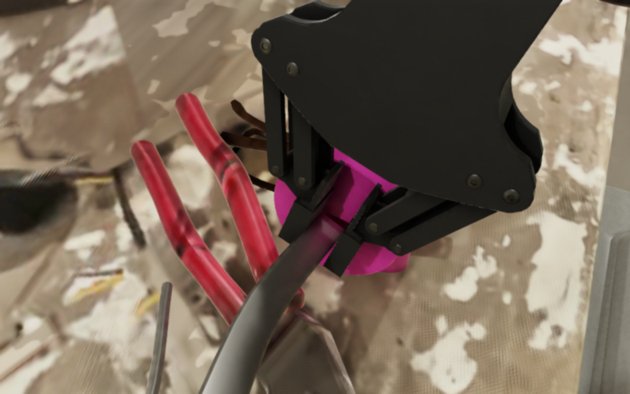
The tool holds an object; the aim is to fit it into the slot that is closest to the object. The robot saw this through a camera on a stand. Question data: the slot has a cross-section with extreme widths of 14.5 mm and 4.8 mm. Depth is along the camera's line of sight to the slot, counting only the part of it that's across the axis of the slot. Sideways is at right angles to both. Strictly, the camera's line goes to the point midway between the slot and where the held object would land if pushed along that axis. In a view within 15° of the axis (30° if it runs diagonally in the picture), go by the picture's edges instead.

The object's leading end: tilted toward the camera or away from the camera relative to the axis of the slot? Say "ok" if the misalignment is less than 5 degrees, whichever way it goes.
Away

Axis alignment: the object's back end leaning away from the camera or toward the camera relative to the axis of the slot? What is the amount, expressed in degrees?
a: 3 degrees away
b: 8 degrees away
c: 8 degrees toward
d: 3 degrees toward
c

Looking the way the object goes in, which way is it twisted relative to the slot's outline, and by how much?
Clockwise, 14°

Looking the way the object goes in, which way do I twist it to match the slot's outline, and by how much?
Counterclockwise, 14°

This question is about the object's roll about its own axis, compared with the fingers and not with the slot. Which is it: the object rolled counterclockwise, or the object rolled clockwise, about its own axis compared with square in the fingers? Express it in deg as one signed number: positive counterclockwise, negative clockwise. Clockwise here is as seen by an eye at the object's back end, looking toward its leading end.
-4

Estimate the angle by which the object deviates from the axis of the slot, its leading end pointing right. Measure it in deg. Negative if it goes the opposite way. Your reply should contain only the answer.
-3

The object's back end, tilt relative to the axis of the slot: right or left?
Right

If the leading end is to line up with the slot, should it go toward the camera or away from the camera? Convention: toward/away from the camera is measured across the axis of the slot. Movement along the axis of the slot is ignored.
Away

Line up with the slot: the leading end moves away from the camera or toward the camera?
Away
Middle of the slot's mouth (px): [334, 220]
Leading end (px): [331, 222]
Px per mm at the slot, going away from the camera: 1.8
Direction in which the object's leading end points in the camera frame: [0.36, -0.48, 0.80]
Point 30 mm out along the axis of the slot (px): [298, 269]
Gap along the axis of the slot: 5.5 mm
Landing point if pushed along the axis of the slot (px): [337, 214]
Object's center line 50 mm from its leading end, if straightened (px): [262, 314]
